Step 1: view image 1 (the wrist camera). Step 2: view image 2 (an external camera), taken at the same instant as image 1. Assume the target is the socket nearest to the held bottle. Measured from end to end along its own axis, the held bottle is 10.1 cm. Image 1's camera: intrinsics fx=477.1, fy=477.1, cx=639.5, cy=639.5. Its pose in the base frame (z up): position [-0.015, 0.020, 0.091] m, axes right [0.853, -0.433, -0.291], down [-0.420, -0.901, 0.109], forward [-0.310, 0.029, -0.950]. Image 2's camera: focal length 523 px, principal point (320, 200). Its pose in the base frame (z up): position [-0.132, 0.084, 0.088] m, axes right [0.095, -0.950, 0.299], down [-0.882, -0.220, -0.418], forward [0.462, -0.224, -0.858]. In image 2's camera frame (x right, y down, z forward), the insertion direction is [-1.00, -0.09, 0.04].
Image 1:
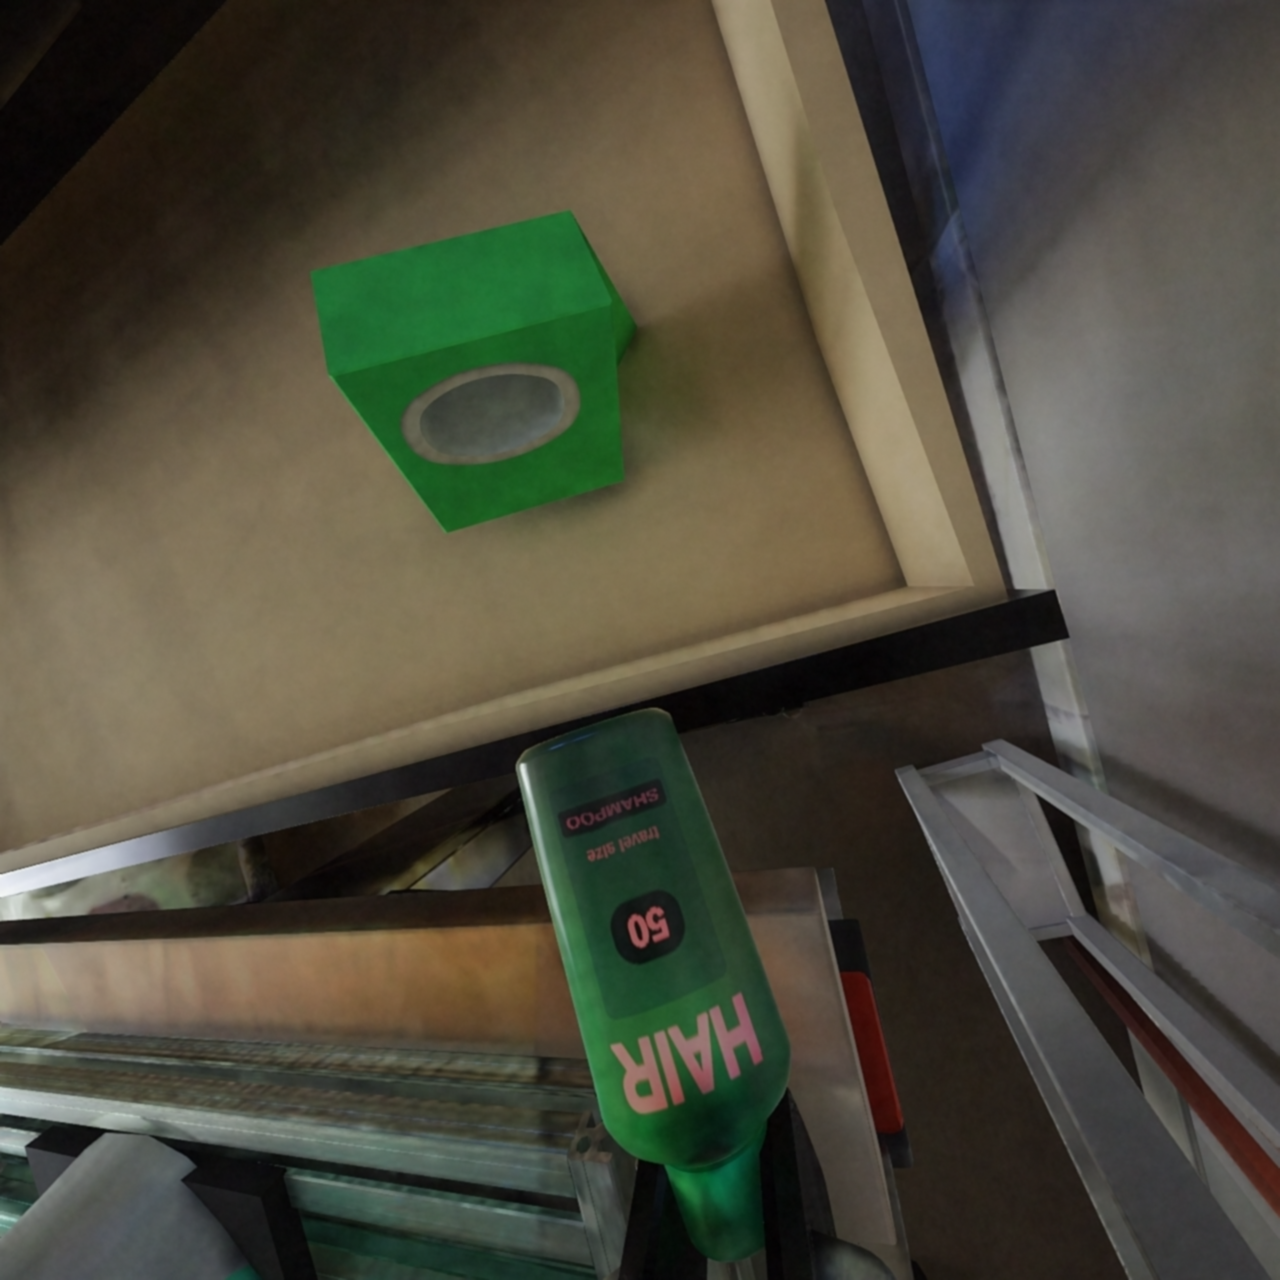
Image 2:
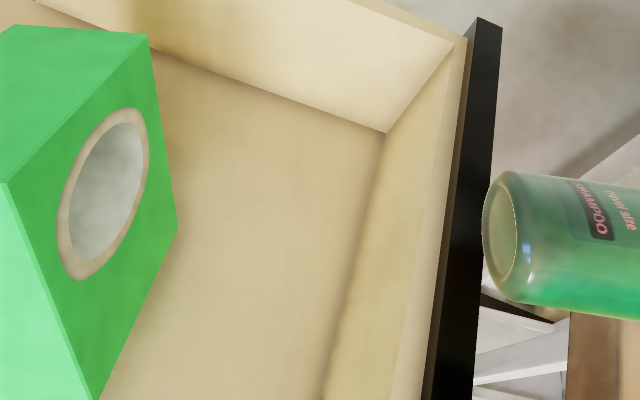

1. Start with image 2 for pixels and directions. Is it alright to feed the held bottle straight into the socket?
Not yet. Swing the held bottle's rear end 3° toward the top of the picture and 2° to the near side, pivoting on its leading end. Move the held bottle 2 mm toward the top of the picture and 2 mm to the near side. Then push it straight in.
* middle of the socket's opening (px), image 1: (494, 418)
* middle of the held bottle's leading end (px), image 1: (591, 729)
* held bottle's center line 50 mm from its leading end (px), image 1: (656, 941)
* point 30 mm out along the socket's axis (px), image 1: (518, 494)
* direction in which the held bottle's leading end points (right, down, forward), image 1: [-0.32, -0.92, 0.24]
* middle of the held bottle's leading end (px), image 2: (497, 229)
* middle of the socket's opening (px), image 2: (111, 186)
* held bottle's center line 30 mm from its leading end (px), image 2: (612, 246)
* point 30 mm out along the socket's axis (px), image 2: (223, 196)
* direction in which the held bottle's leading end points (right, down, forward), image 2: [-0.99, -0.15, 0.00]
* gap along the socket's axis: 102 mm
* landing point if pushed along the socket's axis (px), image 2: (112, 196)
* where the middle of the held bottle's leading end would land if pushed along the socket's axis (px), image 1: (496, 425)
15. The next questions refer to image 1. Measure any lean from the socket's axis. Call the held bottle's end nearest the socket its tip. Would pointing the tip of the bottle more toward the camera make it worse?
Yes
